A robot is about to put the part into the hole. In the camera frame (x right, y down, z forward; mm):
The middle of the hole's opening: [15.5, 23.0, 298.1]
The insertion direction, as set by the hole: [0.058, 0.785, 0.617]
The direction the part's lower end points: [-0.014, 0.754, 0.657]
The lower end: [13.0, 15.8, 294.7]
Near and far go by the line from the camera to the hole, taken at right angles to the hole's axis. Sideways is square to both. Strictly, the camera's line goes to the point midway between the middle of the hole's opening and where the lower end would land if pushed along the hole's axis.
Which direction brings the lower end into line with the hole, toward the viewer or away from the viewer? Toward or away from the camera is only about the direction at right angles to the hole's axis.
toward
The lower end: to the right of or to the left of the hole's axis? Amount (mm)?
left, 2.0 mm
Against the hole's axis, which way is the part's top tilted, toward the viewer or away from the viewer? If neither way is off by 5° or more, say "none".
none
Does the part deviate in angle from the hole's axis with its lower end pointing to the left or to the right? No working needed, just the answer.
left
